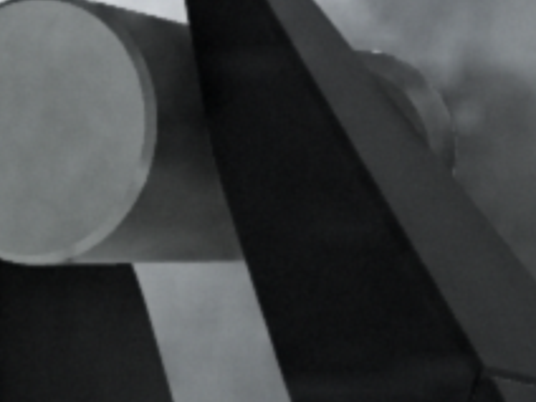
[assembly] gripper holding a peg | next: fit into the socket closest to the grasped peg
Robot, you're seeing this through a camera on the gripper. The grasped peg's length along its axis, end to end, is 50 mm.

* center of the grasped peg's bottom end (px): [341, 162]
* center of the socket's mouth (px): [359, 146]
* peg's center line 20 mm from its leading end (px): [241, 150]
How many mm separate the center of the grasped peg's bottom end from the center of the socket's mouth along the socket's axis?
Unclear when looking along the axis: about 1 to 17 mm. A side view would help.
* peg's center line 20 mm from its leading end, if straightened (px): [284, 191]
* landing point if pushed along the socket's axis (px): [358, 153]
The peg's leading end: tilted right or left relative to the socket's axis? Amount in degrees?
10 degrees right
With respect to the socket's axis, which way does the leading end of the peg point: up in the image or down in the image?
down
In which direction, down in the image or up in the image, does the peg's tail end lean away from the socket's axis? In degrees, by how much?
8 degrees up
